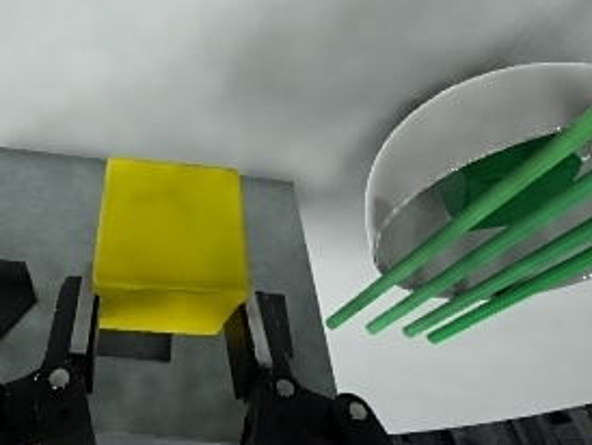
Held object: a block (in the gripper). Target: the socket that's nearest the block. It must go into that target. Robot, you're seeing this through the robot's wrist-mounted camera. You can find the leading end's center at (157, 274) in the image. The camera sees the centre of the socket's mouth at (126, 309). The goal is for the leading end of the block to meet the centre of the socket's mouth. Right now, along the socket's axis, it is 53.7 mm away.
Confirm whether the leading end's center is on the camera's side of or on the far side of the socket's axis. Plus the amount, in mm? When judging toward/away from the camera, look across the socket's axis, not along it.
6.3 mm to the camera's side
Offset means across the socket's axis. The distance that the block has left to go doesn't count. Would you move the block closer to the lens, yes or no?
No
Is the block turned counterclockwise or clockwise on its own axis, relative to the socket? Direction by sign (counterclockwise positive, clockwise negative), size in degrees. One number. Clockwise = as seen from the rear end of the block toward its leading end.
2
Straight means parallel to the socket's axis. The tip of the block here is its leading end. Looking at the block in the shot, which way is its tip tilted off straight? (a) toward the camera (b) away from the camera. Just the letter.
b
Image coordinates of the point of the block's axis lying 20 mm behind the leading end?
(162, 254)
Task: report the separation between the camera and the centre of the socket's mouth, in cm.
23.9 cm
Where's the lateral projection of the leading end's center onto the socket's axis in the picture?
(131, 257)
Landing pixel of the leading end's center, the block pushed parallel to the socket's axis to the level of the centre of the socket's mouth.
(147, 324)
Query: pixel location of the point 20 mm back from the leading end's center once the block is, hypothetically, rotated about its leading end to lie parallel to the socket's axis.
(163, 249)
